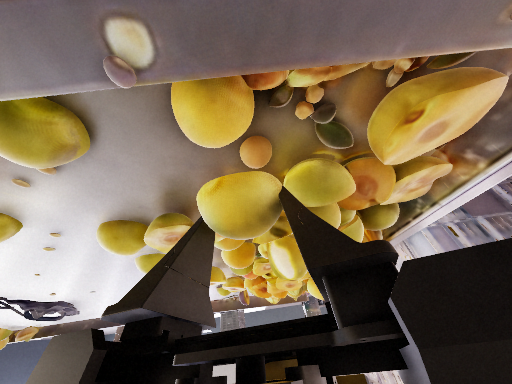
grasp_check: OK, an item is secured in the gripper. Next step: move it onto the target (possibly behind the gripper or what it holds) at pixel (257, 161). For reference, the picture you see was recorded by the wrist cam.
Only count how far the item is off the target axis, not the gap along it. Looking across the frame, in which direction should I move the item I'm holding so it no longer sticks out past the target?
To the right.
